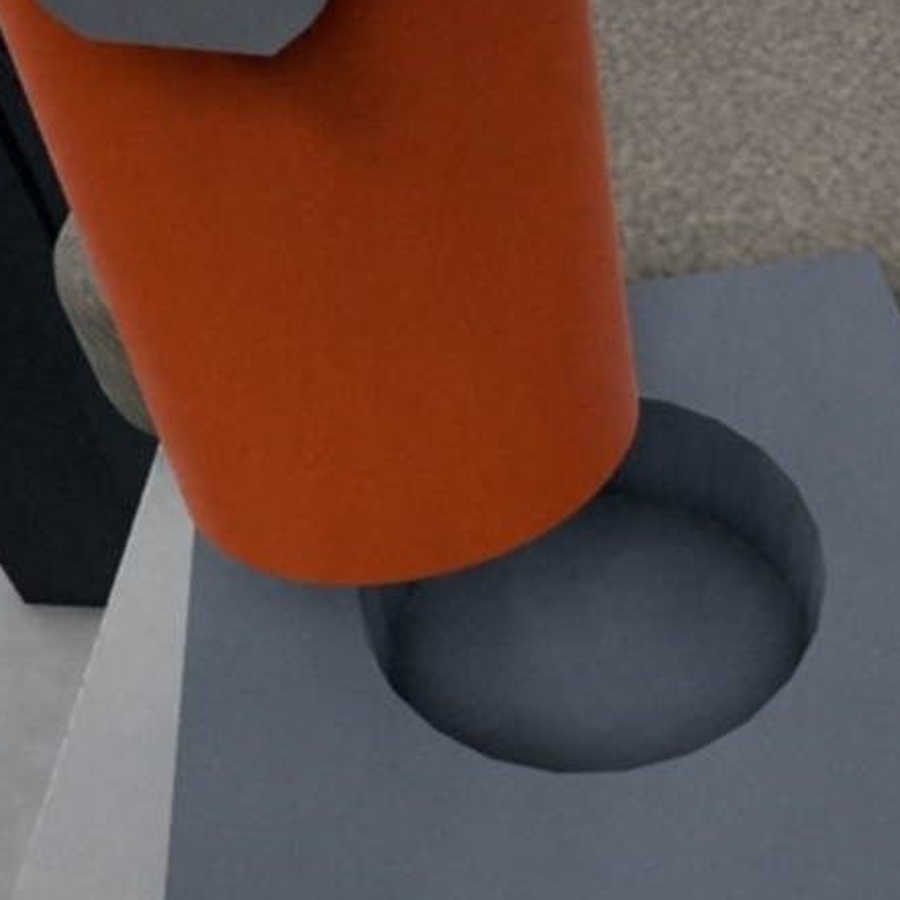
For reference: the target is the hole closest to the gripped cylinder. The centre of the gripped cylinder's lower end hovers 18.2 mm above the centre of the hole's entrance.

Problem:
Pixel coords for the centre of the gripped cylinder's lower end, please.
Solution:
[411, 434]

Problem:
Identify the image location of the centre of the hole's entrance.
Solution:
[588, 561]

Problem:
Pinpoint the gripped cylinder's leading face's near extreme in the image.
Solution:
[419, 583]

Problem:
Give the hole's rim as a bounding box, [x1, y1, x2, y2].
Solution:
[359, 395, 824, 774]

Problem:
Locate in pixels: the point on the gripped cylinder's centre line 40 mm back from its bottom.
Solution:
[319, 67]

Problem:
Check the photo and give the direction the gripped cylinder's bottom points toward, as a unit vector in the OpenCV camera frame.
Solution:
[0.15, 0.80, 0.58]

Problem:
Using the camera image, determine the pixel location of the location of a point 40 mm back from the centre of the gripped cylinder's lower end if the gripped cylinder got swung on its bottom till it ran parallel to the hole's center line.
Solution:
[336, 111]

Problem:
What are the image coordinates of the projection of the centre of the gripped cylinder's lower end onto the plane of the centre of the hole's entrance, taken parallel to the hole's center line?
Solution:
[435, 539]

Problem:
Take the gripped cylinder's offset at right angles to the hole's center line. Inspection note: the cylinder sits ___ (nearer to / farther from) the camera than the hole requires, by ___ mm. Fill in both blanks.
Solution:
Farther from, 6.7 mm

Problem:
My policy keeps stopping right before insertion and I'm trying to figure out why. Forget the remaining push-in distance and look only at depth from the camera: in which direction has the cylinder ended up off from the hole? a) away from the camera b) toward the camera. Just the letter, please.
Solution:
a

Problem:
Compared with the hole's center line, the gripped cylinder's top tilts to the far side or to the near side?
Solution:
Far side

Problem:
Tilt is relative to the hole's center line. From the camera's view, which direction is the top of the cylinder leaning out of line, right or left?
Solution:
Left

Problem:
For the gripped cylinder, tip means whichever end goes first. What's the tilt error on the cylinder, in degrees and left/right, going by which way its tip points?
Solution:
2° right

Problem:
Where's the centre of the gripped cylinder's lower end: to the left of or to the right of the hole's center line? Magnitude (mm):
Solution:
Left, 16.9 mm

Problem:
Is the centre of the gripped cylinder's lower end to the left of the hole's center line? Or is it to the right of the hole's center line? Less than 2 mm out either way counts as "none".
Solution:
Left

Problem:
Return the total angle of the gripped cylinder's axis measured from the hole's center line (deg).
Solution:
13°
